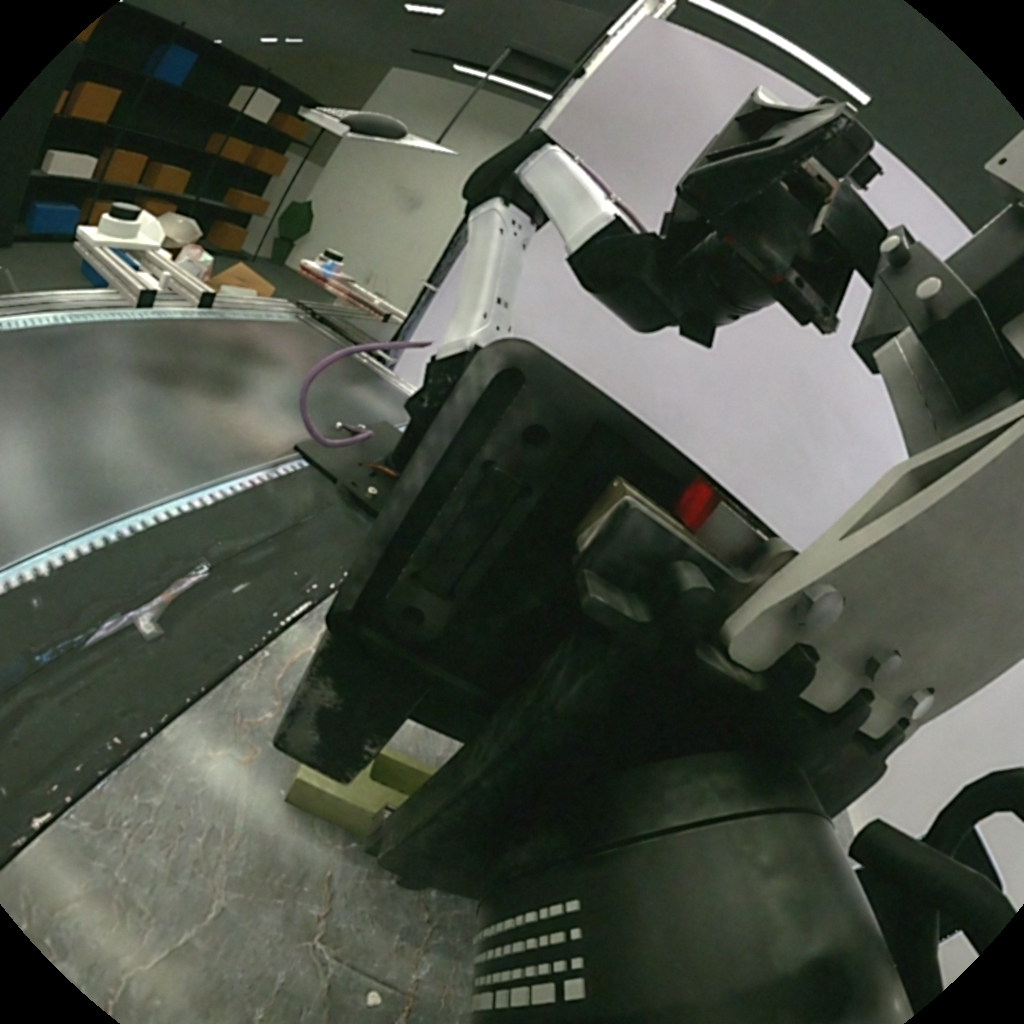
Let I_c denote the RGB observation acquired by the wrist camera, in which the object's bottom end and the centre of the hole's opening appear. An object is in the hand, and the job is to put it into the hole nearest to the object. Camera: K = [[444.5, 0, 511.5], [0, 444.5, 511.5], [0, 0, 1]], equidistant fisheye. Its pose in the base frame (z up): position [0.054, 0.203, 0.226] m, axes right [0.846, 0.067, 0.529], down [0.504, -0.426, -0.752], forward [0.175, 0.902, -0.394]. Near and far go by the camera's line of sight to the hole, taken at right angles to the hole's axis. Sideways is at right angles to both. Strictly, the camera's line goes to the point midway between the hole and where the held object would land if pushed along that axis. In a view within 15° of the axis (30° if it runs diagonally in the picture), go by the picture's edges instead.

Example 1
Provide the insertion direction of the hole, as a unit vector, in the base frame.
[0.00, 0.00, -1.00]
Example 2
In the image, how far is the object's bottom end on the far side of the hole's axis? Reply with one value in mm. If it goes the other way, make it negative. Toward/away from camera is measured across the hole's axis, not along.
+12.9
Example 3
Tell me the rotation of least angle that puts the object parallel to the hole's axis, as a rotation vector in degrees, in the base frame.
[-8, 0, 0]
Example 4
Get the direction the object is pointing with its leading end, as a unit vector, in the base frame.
[0.00, 0.14, -0.99]
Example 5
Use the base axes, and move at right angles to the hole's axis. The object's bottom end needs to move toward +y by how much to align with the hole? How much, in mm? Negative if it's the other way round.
-24.5
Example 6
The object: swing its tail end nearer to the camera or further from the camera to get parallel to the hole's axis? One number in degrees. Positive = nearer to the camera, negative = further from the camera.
-7
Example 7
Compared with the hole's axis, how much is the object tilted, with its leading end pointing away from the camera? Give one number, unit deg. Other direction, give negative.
+7
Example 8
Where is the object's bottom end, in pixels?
(445,726)
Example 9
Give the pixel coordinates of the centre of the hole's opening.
(449,796)
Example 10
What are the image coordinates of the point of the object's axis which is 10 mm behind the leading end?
(454,718)
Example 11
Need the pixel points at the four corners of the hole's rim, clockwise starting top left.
(377,751), (520,806), (519,833), (368,778)
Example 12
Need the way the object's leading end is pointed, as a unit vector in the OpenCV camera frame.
[-0.52, 0.68, 0.51]
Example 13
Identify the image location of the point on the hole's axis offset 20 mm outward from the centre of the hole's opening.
(468,781)
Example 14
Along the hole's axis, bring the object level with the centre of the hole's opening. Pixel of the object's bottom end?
(427,744)
